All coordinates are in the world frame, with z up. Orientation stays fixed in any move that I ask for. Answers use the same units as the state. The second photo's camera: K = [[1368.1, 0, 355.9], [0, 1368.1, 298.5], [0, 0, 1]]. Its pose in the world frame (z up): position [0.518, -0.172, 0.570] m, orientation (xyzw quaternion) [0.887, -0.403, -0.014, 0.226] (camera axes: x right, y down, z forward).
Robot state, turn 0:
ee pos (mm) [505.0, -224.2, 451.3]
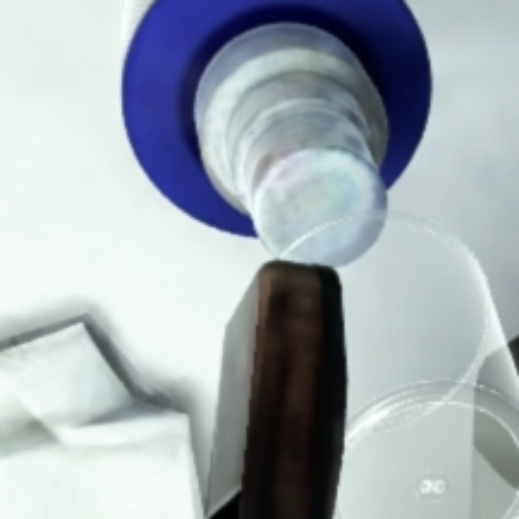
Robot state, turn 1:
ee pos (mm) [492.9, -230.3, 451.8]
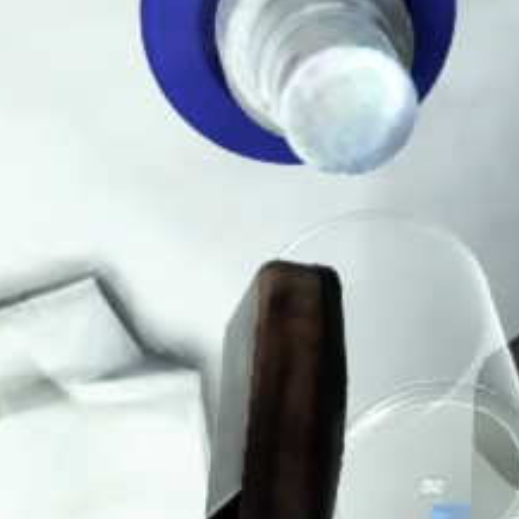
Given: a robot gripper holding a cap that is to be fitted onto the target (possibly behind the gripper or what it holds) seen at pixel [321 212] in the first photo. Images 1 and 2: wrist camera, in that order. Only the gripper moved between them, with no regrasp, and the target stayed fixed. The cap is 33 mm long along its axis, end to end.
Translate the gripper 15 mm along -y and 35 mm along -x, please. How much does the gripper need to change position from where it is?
[-35.0, -15.0, 0.0]

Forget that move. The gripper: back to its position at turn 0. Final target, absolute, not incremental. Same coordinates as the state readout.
[505.0, -224.2, 451.3]
